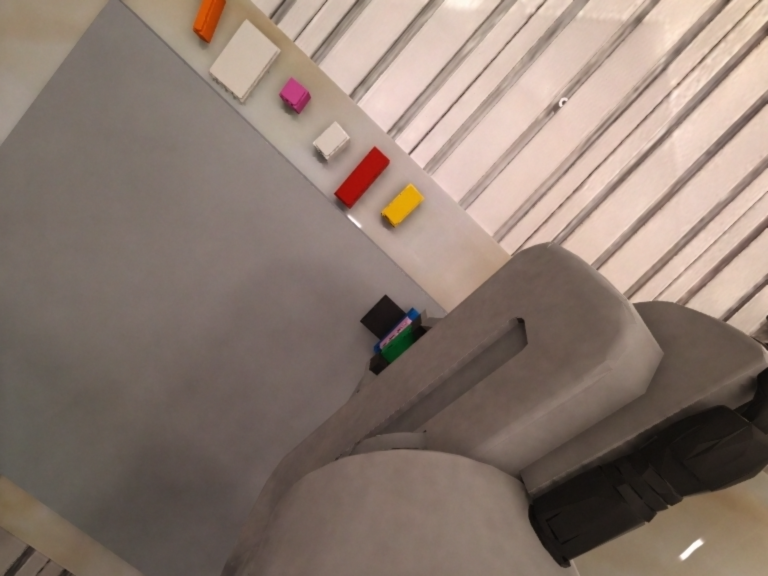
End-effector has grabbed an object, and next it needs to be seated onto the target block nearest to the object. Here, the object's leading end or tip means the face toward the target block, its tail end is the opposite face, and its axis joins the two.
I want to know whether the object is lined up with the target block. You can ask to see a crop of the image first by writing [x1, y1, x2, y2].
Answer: [360, 270, 460, 370]
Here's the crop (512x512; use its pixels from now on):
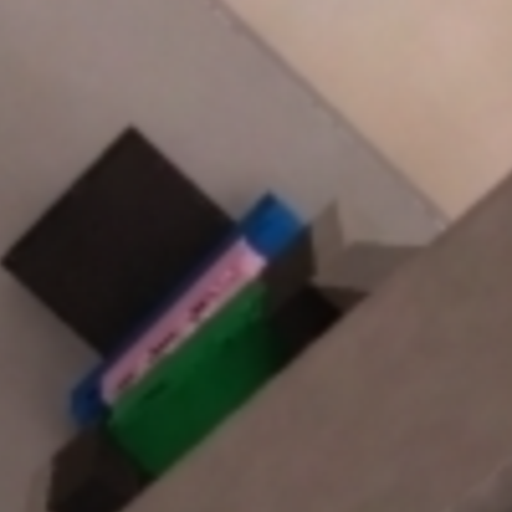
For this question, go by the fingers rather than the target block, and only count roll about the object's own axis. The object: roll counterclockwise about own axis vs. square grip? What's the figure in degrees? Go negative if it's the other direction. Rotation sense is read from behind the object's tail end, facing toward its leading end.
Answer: -1
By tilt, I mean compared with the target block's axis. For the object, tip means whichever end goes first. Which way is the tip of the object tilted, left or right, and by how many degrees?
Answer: Right, 11 degrees
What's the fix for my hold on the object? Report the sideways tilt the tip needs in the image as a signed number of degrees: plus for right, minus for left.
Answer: -11°
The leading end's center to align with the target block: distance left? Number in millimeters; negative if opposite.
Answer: 3.1
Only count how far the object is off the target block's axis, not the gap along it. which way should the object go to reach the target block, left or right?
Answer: left
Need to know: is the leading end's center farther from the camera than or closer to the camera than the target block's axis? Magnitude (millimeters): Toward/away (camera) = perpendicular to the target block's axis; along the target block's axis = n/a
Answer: closer, 6.0 mm
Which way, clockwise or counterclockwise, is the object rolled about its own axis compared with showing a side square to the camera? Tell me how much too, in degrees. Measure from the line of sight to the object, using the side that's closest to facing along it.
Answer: clockwise, 36 deg
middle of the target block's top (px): [212, 365]
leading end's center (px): [235, 367]
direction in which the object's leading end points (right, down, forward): [0.15, -0.27, 0.95]
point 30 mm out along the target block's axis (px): [229, 438]
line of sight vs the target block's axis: 19 deg
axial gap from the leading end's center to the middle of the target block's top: 20.6 mm
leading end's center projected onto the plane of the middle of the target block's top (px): [222, 323]
